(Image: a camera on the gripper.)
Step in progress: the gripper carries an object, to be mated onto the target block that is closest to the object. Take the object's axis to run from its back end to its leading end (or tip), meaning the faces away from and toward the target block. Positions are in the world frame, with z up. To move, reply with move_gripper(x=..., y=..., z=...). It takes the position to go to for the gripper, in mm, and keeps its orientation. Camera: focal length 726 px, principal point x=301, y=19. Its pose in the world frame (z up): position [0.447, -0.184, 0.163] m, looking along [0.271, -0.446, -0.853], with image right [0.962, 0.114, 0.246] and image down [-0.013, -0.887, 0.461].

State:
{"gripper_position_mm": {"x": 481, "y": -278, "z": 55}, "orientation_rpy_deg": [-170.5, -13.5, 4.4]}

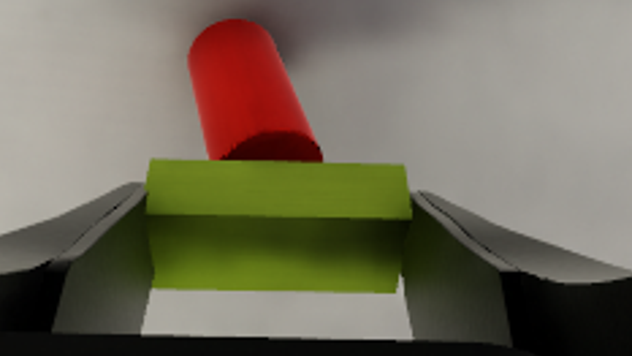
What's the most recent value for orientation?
[-170.5, -13.5, 4.4]
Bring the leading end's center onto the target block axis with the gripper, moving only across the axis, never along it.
move_gripper(x=481, y=-278, z=55)
